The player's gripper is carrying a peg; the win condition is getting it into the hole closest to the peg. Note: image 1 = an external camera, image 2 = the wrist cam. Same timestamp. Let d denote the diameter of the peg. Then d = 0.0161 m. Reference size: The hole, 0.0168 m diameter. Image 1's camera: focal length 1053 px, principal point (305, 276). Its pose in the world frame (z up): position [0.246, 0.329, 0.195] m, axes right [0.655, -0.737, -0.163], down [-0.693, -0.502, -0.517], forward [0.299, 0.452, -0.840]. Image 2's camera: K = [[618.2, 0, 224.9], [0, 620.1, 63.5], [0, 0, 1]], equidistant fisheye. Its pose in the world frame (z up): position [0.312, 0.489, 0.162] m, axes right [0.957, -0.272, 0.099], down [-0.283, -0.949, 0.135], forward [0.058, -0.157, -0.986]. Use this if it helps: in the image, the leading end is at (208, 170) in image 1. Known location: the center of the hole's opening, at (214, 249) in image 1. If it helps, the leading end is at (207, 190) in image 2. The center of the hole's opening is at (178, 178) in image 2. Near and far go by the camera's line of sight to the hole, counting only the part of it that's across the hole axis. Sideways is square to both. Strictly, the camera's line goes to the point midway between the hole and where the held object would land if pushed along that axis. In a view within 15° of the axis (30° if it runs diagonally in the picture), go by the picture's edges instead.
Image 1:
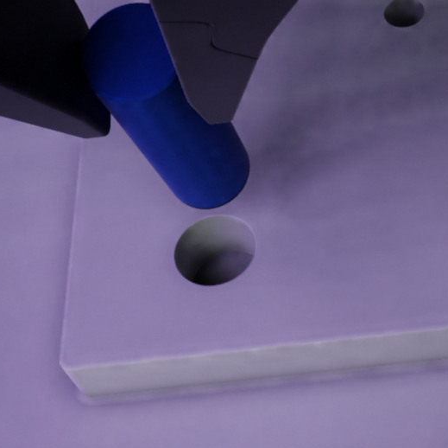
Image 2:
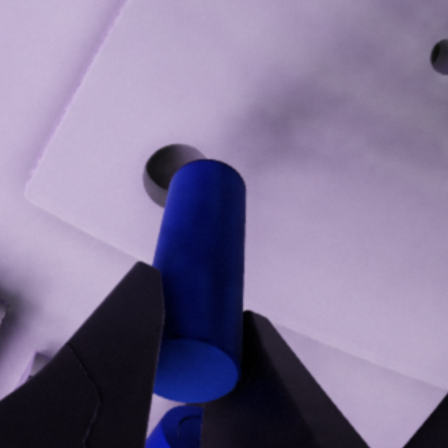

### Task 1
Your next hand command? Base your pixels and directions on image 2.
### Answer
Swing the peg's rear end 10° right and 13° closer to the camera, pivoting on its leading end. Move the peg 6 mm left and 2 mm farther from the camera. Then guide it straight in.
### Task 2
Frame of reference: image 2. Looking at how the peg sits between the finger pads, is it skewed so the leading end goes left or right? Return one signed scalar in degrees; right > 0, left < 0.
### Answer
+1
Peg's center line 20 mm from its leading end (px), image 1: (182, 128)
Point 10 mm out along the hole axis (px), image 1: (202, 221)
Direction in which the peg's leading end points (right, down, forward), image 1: [0.14, 0.26, 0.96]
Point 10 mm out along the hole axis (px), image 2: (179, 192)
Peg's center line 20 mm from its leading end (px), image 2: (200, 250)
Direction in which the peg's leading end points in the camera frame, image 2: [0.04, -0.37, 0.93]
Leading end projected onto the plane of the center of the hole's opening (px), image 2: (202, 164)
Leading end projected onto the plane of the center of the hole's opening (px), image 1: (230, 224)
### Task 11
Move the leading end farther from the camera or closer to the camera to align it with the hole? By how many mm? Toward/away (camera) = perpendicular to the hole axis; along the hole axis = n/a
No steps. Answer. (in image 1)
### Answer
4 mm closer
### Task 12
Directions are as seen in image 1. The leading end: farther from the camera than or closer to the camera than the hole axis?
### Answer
Farther
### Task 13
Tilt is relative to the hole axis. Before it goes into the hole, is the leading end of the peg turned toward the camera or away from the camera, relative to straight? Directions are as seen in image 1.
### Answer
away
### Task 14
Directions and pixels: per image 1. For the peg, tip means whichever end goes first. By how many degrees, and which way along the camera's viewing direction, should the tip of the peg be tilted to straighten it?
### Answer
15° toward the camera
